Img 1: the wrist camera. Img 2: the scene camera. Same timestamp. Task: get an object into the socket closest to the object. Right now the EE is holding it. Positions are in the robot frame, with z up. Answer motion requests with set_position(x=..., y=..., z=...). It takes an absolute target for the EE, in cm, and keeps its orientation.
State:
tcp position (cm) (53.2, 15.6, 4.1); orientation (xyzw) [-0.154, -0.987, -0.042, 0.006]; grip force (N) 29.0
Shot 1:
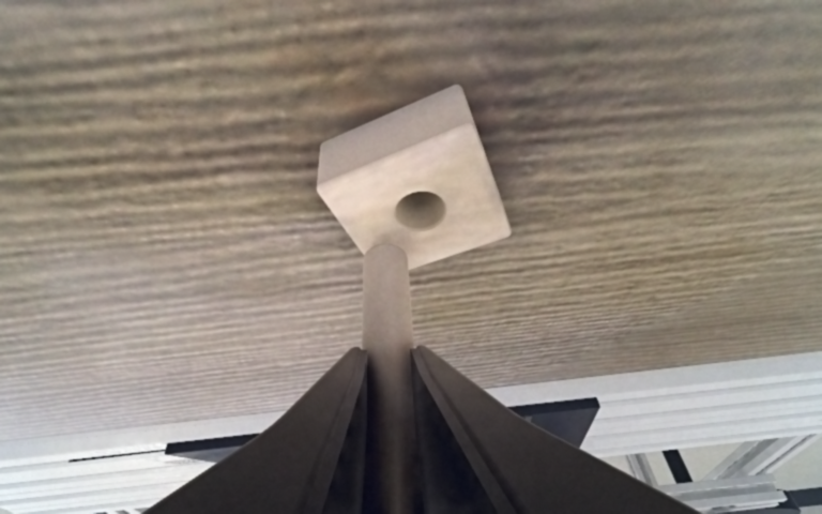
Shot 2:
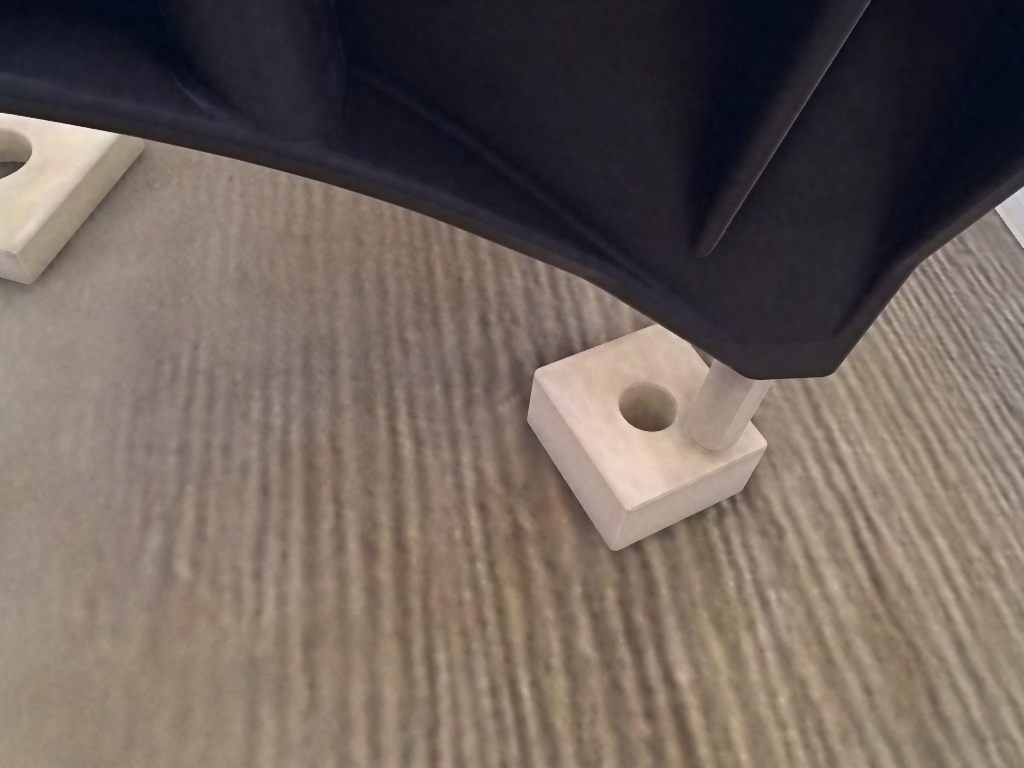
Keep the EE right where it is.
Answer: set_position(x=53.2, y=15.6, z=4.1)
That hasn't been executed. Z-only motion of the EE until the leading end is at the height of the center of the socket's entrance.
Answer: set_position(x=53.2, y=15.6, z=3.8)
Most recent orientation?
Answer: [-0.154, -0.987, -0.042, 0.006]
